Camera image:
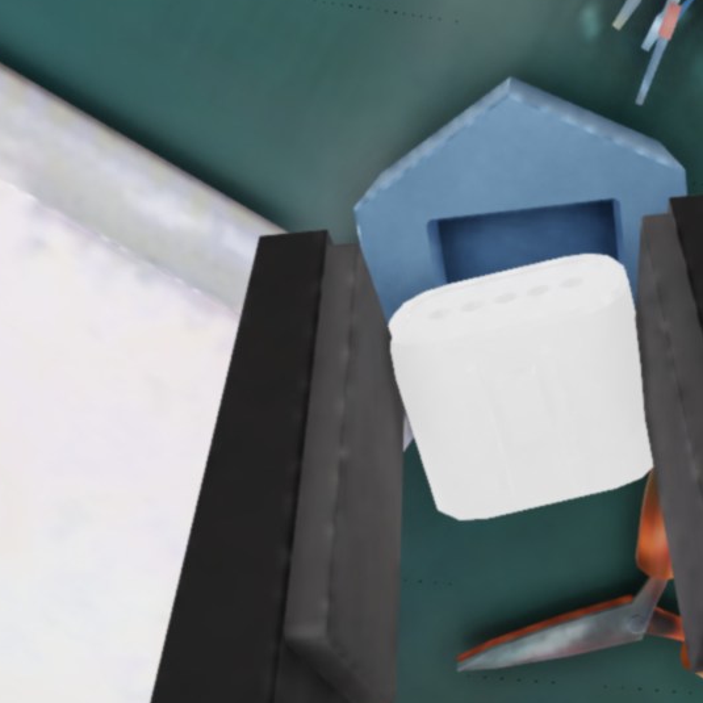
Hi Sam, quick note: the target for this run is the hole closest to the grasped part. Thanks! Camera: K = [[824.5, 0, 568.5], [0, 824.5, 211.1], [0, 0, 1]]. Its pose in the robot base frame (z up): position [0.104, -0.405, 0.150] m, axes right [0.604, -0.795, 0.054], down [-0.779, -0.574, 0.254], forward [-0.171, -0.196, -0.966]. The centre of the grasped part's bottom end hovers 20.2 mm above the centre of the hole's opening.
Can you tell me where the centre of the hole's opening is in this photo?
x=531, y=280
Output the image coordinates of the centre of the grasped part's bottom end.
x=526, y=346
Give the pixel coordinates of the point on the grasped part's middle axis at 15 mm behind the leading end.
x=527, y=401
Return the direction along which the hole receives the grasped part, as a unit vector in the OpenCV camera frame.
[-0.05, -0.25, 0.97]
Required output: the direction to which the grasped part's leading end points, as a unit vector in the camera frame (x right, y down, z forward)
[-0.06, -0.27, 0.96]
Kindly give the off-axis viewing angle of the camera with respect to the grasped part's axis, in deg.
25
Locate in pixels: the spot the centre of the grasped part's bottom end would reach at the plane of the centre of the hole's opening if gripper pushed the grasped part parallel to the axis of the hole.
x=526, y=294
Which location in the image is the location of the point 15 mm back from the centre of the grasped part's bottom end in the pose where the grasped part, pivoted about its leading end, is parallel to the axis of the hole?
x=527, y=399
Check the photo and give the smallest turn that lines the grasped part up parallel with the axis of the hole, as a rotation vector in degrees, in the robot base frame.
[-1, 1, 0]
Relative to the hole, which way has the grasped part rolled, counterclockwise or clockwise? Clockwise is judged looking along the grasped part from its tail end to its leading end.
counterclockwise
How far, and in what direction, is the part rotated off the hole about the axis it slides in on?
7 degrees counterclockwise
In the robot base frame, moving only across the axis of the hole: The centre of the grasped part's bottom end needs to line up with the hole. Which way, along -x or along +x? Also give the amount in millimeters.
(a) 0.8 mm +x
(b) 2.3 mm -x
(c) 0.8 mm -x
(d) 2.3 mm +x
d
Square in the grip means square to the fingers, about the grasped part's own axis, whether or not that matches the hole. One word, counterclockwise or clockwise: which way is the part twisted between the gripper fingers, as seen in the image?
counterclockwise
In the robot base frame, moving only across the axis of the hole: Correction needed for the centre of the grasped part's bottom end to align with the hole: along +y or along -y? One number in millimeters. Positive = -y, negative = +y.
-0.7
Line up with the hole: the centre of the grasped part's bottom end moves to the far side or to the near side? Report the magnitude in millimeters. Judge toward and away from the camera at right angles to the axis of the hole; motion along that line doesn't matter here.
2.3 mm to the near side
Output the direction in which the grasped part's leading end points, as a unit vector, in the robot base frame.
[0.01, 0.01, -1.00]
